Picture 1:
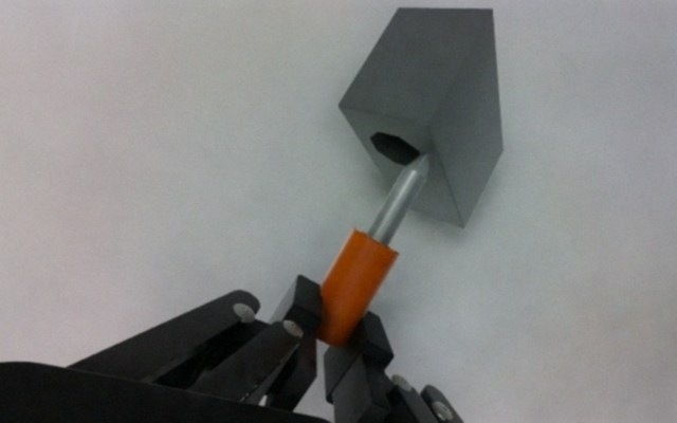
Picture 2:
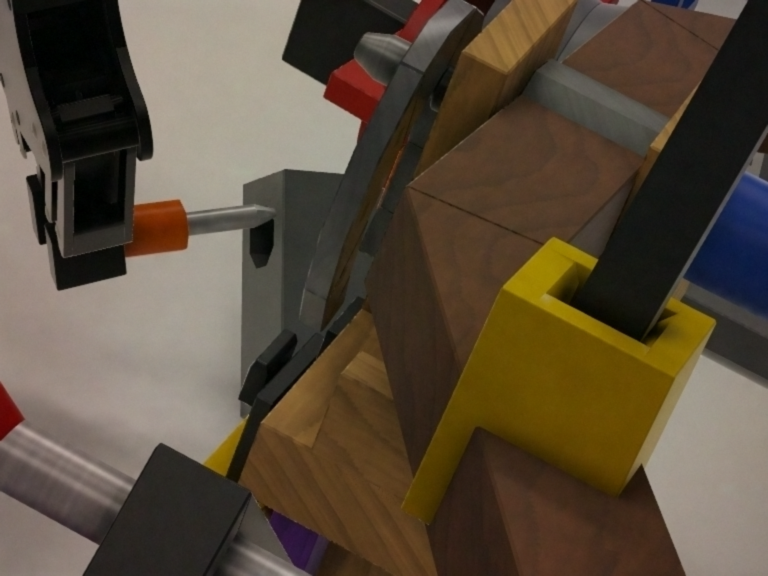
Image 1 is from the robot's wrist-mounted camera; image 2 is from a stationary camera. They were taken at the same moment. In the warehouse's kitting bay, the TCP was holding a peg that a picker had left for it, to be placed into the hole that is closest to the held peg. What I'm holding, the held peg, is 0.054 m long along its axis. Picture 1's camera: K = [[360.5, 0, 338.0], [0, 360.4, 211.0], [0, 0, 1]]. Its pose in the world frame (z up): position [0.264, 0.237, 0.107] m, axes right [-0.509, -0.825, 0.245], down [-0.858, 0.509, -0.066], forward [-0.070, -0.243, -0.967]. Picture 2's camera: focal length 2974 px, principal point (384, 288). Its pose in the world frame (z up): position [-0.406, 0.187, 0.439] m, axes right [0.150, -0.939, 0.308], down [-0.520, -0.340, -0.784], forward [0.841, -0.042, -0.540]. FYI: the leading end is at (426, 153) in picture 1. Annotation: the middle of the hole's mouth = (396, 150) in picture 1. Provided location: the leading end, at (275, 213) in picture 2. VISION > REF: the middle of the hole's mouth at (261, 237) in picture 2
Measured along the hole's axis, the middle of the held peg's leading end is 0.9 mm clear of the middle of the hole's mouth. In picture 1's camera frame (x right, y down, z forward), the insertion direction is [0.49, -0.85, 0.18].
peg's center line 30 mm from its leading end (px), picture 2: (166, 226)
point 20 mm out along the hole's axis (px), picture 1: (363, 209)
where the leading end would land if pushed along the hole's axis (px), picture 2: (278, 213)
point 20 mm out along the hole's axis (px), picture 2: (191, 231)
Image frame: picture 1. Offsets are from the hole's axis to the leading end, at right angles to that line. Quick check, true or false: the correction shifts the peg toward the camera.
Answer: False
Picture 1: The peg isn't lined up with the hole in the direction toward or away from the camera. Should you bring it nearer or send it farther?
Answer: Farther
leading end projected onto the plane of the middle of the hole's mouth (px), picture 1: (428, 150)
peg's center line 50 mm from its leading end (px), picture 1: (331, 319)
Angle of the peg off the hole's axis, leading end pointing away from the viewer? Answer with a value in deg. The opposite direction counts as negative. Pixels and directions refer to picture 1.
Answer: -12
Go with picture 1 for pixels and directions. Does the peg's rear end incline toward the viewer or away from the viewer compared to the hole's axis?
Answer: away
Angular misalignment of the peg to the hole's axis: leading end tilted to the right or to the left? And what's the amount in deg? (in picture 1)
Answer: right, 1°
